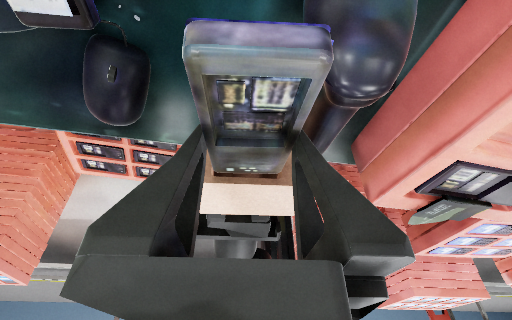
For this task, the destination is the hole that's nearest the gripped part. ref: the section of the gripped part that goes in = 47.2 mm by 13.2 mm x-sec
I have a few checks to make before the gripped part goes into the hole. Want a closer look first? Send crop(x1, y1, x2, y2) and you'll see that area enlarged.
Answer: crop(80, 0, 370, 290)
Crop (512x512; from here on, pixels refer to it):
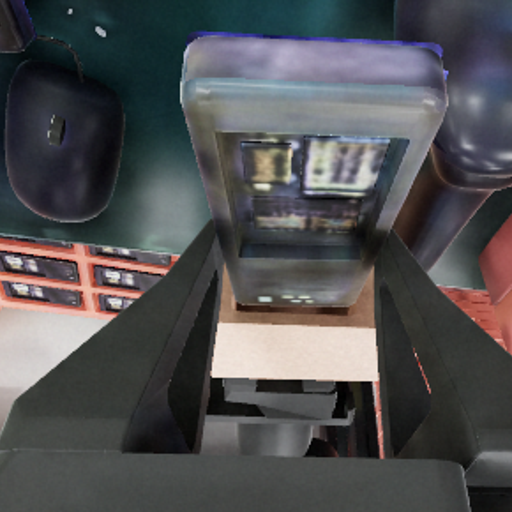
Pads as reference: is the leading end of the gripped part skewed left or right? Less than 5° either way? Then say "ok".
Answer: ok
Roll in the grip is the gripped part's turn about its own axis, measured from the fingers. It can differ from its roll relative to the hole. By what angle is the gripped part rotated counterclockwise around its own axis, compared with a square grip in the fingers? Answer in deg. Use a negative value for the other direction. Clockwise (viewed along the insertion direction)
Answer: 1.5
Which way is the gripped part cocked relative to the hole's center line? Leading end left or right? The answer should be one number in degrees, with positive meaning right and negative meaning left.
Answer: 0.4
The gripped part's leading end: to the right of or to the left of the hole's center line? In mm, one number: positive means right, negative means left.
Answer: 0
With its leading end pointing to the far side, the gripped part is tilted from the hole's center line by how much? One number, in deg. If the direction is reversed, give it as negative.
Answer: 17.3
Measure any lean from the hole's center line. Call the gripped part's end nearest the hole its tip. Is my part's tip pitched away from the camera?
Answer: Yes.
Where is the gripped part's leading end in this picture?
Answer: [295, 292]
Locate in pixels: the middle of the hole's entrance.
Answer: [294, 297]
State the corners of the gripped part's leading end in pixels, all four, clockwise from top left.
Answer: [240, 277], [350, 279], [351, 307], [238, 306]
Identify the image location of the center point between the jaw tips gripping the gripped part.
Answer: [301, 236]
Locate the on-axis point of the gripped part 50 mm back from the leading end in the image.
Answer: [301, 234]
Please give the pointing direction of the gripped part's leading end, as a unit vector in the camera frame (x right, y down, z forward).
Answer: [-0.06, 0.36, 0.93]
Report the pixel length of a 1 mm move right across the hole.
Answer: 2.5
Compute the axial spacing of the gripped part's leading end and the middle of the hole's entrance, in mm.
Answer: 3 mm
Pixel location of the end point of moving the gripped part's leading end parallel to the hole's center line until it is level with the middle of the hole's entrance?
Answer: [295, 297]
